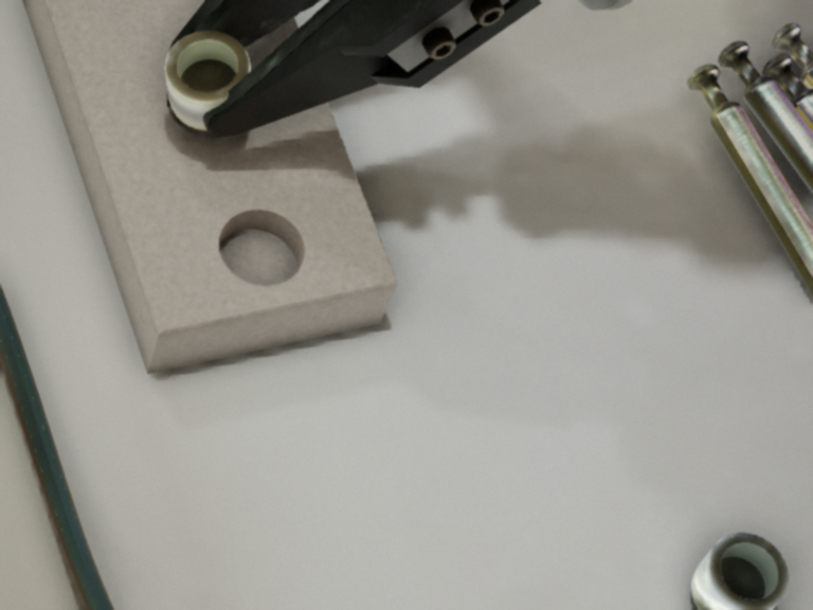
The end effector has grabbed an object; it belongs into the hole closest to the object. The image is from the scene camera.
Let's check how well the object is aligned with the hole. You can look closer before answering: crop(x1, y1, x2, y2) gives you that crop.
crop(70, 10, 290, 230)
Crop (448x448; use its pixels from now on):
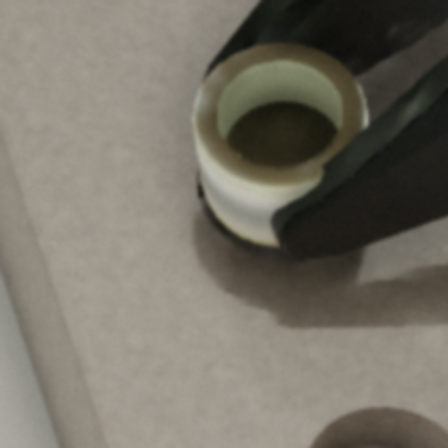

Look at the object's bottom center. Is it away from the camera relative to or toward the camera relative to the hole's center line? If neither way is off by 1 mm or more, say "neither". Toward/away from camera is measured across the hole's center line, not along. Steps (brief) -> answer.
Bottom at [286, 184], hole at [282, 187]
Gap along the axis ≈ 7.1 mm
Pushed straight in, it lands at [274, 228]
Its miss has a component of 41.8 px toward the camera
Scale that way ≈ 9.29 px/mm
Offset = 41.8 / 9.29 = 4.5 mm
Final answer: toward

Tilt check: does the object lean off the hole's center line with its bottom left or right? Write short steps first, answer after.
Bottom at [286, 184]
10 mm back along its center line: [280, 123]
If it were straight, that would be at [304, 121]
The difference has a component of 21.9 px left
At about 11.69 px/mm, that's 21.9 / 11.69 = 1.9 mm
Its back end leans asin(1.9 / 10) = 11° that way, so its bottom points right
Final answer: right

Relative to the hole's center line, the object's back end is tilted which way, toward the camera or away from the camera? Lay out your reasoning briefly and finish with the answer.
Bottom at [286, 184]
10 mm back along its center line: [280, 123]
If it were straight, that would be at [304, 121]
The difference has a component of 7.1 px toward the camera
At about 9.54 px/mm, that's 7.1 / 9.54 = 0.7 mm
Its back end leans asin(0.7 / 10) = 4° that way, so its bottom points away from the camera
Final answer: toward

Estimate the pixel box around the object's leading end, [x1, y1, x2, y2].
[204, 115, 368, 255]

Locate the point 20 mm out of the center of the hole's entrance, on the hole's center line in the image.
[317, 60]

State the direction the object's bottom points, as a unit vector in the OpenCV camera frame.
[-0.02, 0.45, 0.89]

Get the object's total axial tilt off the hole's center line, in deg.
12°
